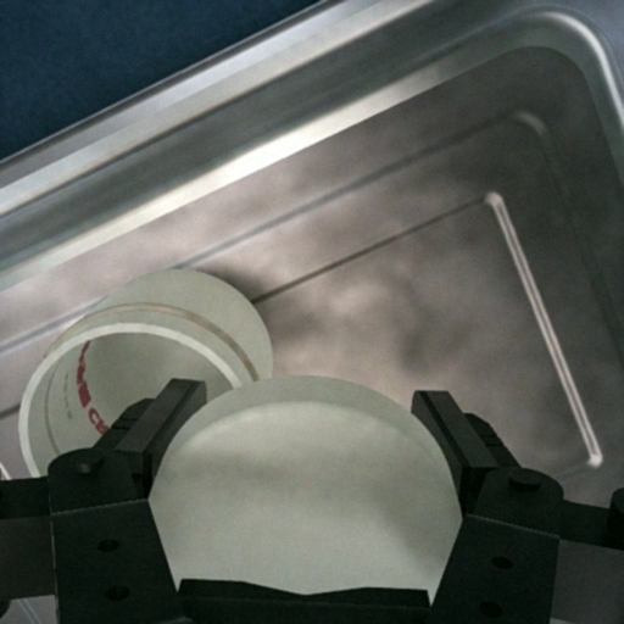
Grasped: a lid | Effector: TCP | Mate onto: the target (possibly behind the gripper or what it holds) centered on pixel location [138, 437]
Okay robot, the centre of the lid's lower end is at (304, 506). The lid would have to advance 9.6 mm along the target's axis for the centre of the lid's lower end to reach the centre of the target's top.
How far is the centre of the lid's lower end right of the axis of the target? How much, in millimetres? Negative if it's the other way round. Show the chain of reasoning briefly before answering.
Leading end at (304, 506), target at (138, 437)
Gap along the axis ≈ 9.6 mm
Pushed straight on, it lands at (305, 480)
Its miss has a component of 171.6 px right
Scale that way ≈ 5.27 px/mm
Offset = 171.6 / 5.27 = 32.6 mm
Final answer: +32.6
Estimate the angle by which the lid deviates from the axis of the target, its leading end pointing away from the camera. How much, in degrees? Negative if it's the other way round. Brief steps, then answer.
If it were straight, the lid would be seen about 31° from end-on
It's seen about 37° from end-on
Its rear end leans 37 - 31 = 6° away from the camera, so its leading end points toward the camera
Final answer: -6
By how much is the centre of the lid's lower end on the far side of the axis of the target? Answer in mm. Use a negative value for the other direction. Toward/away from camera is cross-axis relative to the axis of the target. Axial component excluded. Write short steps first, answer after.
Leading end at (304, 506), target at (138, 437)
Gap along the axis ≈ 9.6 mm
Pushed straight on, it lands at (305, 480)
Its miss has a component of 2.1 px away from the camera
Scale that way ≈ 4.76 px/mm
Offset = 2.1 / 4.76 = 0.4 mm
Final answer: +0.4
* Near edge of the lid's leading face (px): (345, 379)
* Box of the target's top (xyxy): [18, 323, 258, 542]
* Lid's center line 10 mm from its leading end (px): (303, 544)
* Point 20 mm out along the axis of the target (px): (109, 492)
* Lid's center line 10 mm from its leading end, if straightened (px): (303, 538)
